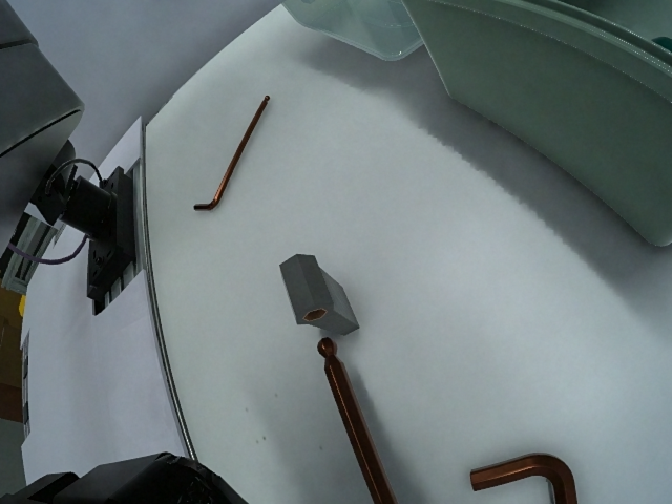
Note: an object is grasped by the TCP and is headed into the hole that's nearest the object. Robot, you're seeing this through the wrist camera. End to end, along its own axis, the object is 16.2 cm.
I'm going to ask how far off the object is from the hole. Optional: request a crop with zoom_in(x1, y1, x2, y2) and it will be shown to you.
zoom_in(260, 290, 370, 400)
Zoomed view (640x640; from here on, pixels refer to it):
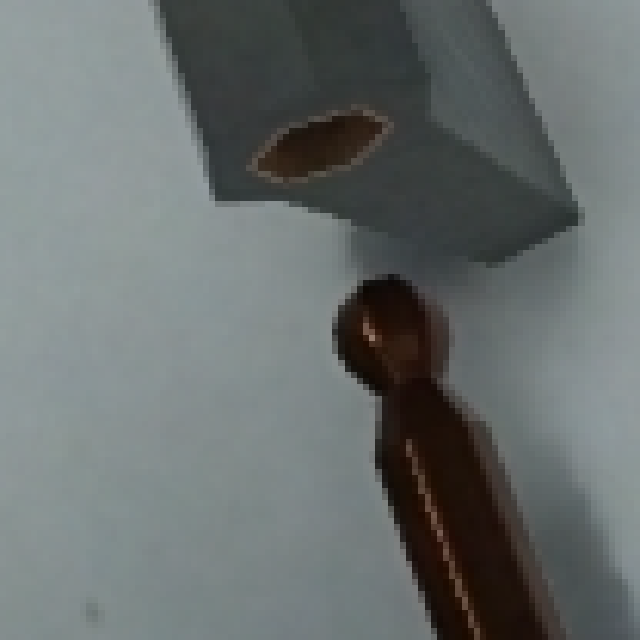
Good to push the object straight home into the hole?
Yes. It's lined up and straight, so push it straight in.
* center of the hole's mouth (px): (320, 146)
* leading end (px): (376, 286)
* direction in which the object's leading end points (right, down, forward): [-0.32, -0.78, 0.53]
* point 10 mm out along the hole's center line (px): (362, 259)
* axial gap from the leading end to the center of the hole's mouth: 12.5 mm
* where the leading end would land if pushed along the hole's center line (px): (323, 144)
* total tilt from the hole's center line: 2 degrees
